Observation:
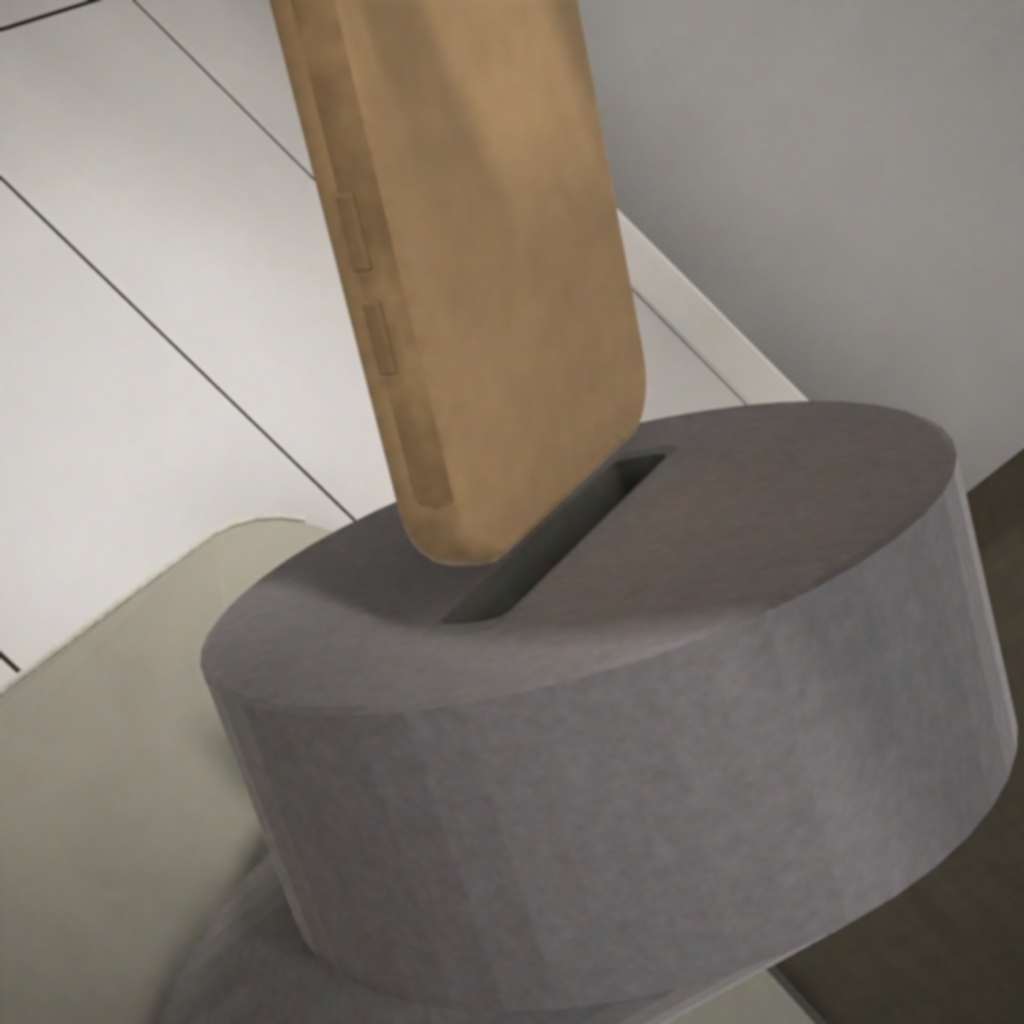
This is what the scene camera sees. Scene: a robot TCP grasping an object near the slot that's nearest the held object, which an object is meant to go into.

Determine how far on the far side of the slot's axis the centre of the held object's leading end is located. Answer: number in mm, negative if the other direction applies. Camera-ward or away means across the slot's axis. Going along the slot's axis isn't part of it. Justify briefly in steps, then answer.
Leading end at (550, 496), slot at (566, 529)
Gap along the axis ≈ 8.2 mm
Pushed straight in, it lands at (563, 541)
Its miss has a component of 10.2 px toward the camera
Scale that way ≈ 1.66 px/mm
Offset = 10.2 / 1.66 = 6.1 mm
=> -6.1
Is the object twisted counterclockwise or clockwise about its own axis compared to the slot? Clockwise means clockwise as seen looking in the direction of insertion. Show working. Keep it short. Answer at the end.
Across its leading end, its midline runs from (523, 497) to (576, 495)
Matched to the slot, that would run from (523, 497) to (577, 495)
So it's rolled about 2° clockwise
=> clockwise
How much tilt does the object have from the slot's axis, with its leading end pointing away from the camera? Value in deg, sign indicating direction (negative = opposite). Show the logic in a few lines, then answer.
If it were straight, the object would be seen about 75° from end-on
It's seen about 71° from end-on
Its back end leans 75 - 71 = 4° toward the camera, so its leading end points away from the camera
=> 4
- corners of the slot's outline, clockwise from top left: (435, 626), (616, 460), (671, 451), (500, 619)
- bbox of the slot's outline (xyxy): [435, 451, 671, 626]
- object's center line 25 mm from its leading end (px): (519, 355)
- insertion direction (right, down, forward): [0.28, 0.92, 0.26]
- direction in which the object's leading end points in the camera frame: [0.21, 0.92, 0.34]
